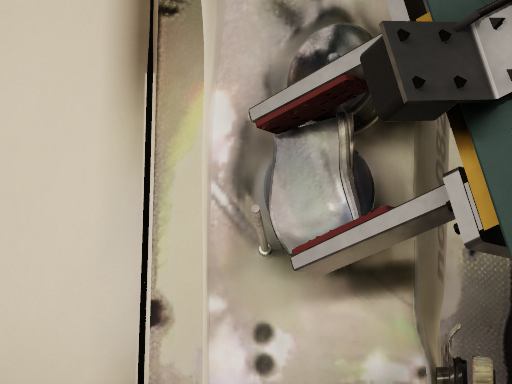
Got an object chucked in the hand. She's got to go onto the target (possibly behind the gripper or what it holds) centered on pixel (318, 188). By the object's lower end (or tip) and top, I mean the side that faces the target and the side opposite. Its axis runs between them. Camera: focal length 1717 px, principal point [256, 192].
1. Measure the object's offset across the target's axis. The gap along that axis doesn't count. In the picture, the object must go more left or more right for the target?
More right
